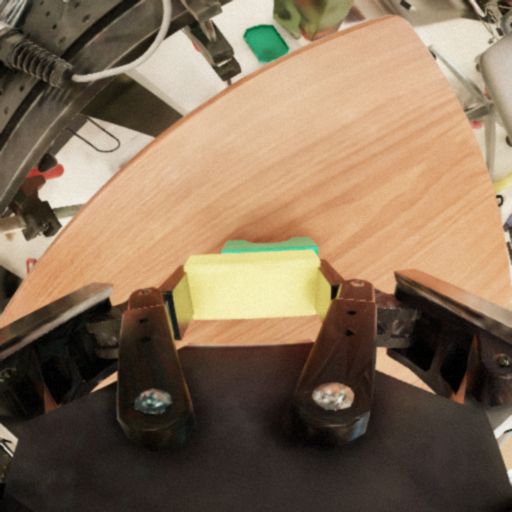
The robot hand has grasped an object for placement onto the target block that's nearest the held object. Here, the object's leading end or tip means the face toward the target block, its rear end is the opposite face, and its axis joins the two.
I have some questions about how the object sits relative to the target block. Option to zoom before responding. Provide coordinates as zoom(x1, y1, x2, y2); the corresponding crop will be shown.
zoom(160, 150, 380, 370)
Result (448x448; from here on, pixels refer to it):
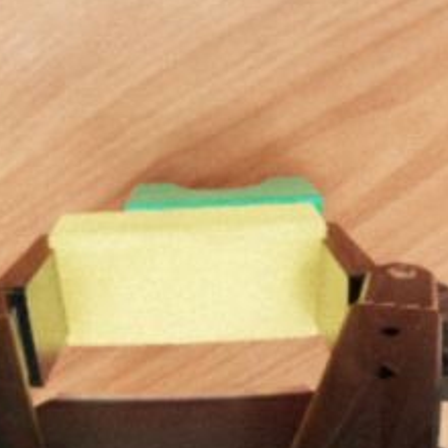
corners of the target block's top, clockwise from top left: [122, 204], [323, 194], [321, 284], [131, 294]

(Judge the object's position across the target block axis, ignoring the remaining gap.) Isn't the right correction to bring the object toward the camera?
No
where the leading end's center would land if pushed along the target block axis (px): [191, 222]

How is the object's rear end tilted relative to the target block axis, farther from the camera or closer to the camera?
farther
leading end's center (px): [189, 261]
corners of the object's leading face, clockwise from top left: [60, 212], [313, 201], [308, 305], [76, 314]
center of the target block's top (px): [225, 246]
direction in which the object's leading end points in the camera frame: [0.00, -0.37, 0.93]

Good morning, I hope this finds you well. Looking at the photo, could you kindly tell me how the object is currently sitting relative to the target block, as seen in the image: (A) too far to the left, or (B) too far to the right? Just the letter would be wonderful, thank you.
A

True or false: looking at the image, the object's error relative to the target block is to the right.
False
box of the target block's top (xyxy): [122, 194, 323, 294]
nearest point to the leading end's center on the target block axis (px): [230, 290]

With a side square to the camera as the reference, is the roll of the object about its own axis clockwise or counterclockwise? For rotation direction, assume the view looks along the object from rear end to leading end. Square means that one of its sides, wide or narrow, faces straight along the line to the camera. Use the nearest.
counterclockwise
